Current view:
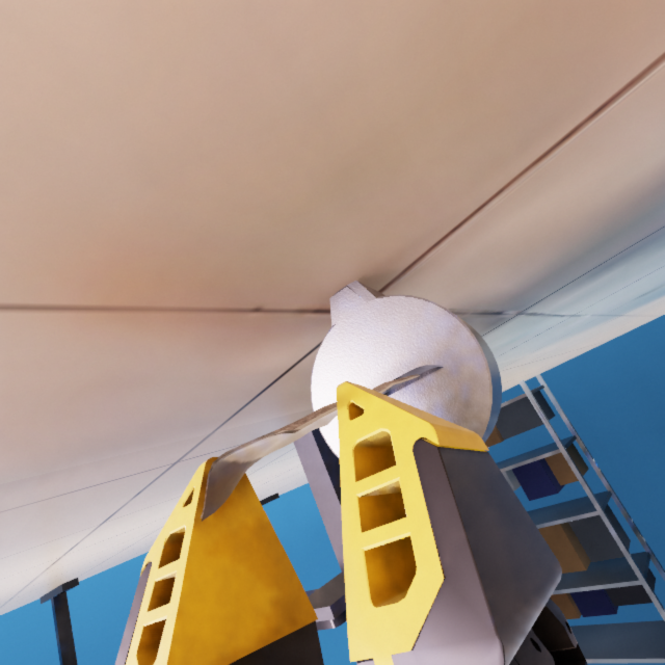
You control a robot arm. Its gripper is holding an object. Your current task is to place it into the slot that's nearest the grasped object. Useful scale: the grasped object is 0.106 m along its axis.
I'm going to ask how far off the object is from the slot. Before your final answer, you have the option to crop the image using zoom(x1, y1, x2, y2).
zoom(120, 230, 510, 620)
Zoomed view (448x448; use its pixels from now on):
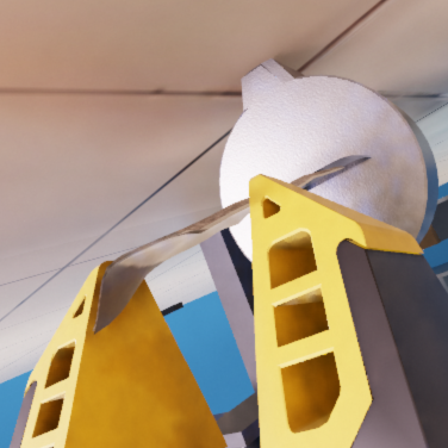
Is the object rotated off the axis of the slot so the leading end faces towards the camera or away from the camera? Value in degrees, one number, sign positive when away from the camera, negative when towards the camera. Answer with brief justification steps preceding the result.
Leading end at (286, 192)
50 mm back along its center line: (235, 217)
If it were straight, that would be at (226, 197)
The difference has a component of 6.5 px towards the camera
At about 2.56 px/mm, that's 6.5 / 2.56 = 2.5 mm
Its tail end leans asin(2.5 / 50) = 3° that way, so its leading end points away from the camera
Final answer: 3
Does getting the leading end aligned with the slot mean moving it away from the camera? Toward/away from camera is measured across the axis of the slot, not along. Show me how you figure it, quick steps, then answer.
Leading end at (286, 192), slot at (310, 181)
Gap along the axis ≈ 8.6 mm
Pushed straight in, it lands at (294, 191)
Its miss has a component of 16.7 px away from the camera
Scale that way ≈ 2.09 px/mm
Offset = 16.7 / 2.09 = 8.0 mm
Final answer: no
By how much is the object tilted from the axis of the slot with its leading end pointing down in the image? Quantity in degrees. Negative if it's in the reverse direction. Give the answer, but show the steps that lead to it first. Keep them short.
Leading end at (286, 192)
50 mm back along its center line: (235, 217)
If it were straight, that would be at (226, 197)
The difference has a component of 20.9 px down in the image
At about 3.04 px/mm, that's 20.9 / 3.04 = 6.9 mm
Its tail end leans asin(6.9 / 50) = 8° that way, so its leading end points up in the image
Final answer: -8
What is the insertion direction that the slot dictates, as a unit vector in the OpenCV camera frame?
[0.49, 0.11, 0.87]
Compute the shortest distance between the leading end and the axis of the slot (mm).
8.9 mm
